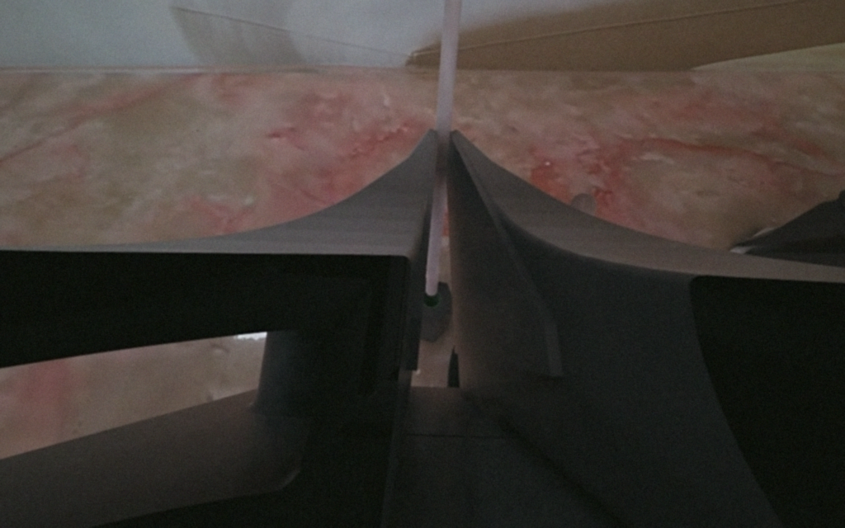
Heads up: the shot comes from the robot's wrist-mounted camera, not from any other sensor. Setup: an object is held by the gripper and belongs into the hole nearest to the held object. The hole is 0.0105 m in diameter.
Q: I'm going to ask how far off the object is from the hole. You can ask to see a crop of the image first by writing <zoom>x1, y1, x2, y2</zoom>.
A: <zoom>370, 250, 470, 350</zoom>
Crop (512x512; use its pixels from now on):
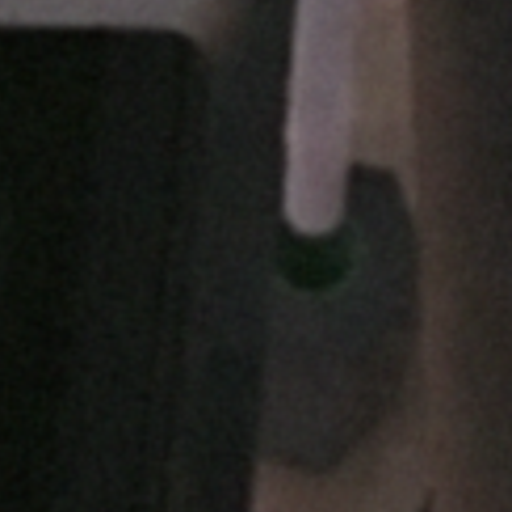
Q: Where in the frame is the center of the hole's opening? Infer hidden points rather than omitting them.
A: (312, 249)
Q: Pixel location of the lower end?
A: (313, 222)
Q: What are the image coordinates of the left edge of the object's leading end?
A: (288, 219)
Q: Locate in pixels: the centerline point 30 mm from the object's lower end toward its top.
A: (326, 42)
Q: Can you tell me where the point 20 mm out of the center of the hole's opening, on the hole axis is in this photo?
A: (322, 171)
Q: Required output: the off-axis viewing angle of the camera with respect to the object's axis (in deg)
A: 35°
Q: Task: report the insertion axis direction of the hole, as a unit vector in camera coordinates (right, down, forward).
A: [-0.03, 0.50, 0.86]
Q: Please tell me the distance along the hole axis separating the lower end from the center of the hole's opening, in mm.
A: 11 mm
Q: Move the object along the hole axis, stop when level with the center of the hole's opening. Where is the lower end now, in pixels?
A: (308, 263)
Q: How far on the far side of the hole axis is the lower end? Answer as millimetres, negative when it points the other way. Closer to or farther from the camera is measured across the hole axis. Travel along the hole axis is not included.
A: -2
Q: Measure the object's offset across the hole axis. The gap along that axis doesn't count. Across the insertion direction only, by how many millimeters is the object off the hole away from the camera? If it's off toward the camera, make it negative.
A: -2 mm
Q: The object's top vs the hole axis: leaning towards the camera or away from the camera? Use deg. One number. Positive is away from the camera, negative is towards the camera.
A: 10
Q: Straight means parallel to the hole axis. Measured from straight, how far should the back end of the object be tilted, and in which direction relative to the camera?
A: 10°, toward the camera
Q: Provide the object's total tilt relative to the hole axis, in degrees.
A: 10°
